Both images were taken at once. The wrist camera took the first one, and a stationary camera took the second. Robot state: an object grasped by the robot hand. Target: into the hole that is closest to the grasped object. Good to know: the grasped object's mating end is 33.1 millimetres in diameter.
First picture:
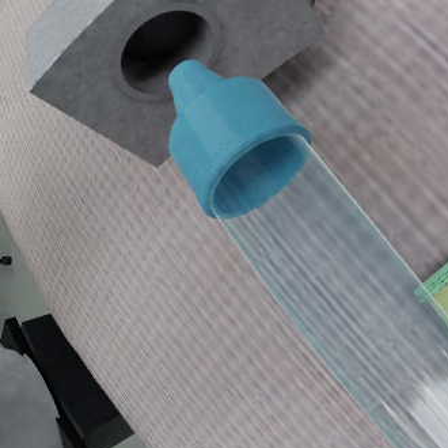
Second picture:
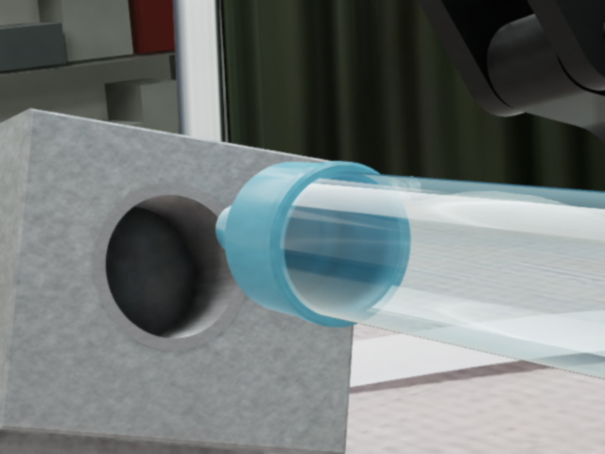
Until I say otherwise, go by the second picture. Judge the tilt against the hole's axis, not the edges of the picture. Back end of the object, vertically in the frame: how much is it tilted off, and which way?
10°, down
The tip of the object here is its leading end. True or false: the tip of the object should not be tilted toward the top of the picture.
True
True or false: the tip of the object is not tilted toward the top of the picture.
False
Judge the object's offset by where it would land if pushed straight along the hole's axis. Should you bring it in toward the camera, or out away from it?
In toward the camera
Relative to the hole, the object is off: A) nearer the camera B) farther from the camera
B
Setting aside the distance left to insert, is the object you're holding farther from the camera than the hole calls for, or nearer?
Farther
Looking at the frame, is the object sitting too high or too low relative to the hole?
Too high
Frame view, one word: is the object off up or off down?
up
